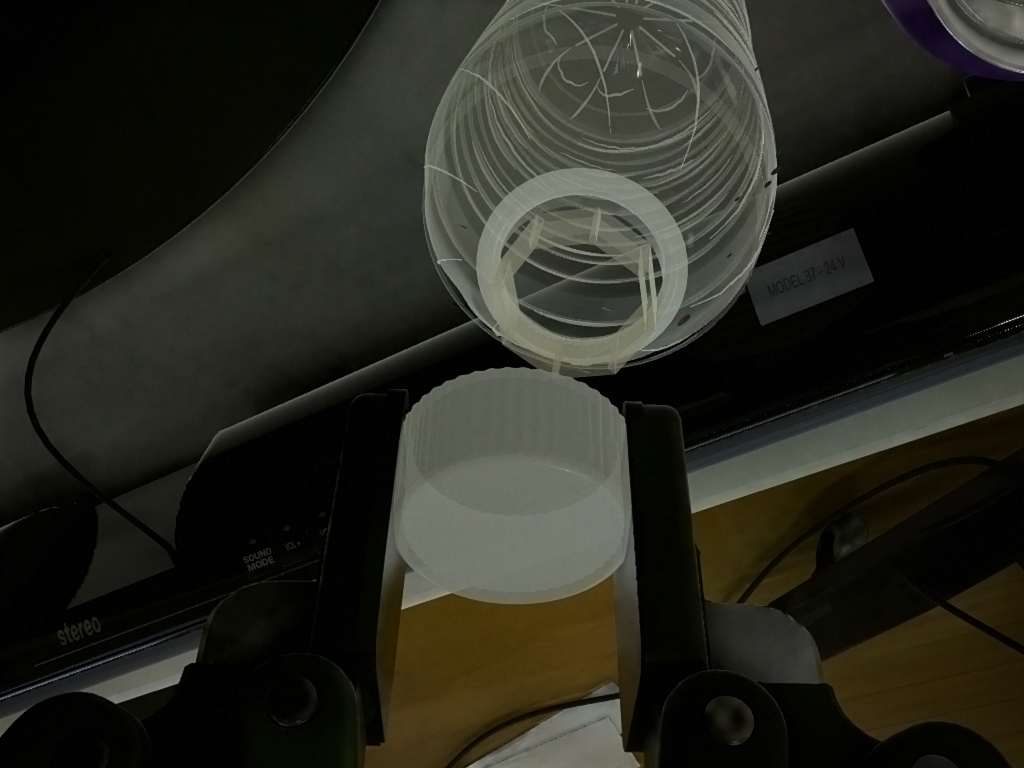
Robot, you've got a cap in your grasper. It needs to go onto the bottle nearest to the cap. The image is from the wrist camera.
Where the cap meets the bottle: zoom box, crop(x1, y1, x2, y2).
crop(260, 110, 840, 690)
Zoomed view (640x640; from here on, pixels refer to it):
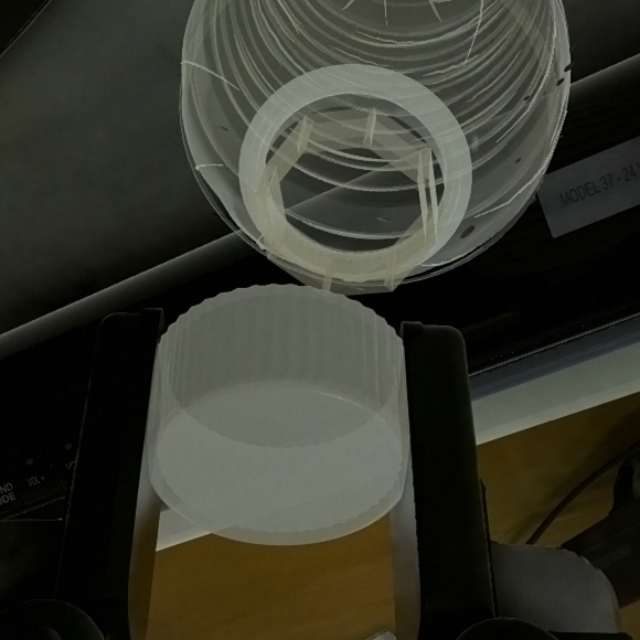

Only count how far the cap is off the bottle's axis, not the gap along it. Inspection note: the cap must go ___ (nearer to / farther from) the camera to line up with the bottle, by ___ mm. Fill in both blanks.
Nearer to, 7 mm

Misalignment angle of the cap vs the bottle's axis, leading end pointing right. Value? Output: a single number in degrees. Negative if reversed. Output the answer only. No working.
-8.7

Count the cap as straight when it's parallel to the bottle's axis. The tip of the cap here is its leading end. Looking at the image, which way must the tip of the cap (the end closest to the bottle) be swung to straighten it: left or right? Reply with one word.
right

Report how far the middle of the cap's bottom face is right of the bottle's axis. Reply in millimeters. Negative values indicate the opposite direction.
-4

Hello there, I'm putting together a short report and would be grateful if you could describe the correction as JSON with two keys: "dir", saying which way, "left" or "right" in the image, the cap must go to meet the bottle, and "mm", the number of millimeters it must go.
{"dir": "right", "mm": 4}

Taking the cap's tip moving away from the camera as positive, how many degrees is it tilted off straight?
-12.6°

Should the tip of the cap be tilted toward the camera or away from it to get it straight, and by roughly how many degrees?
Away from the camera, 12.6°

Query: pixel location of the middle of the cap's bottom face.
(281, 376)

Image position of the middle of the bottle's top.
(345, 219)

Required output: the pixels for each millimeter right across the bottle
7.8

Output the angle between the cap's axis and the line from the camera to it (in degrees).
48.0°

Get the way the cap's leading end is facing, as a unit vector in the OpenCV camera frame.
[0.02, -0.70, 0.71]

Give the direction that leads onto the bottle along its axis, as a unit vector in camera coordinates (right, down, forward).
[0.13, -0.51, 0.85]

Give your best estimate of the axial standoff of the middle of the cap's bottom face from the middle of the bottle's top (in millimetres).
27 mm

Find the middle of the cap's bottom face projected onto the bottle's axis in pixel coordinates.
(323, 330)

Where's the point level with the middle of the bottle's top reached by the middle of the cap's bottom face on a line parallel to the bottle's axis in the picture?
(308, 261)

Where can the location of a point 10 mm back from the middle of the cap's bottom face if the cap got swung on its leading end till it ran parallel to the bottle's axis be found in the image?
(268, 429)

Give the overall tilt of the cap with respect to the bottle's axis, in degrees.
15.3°
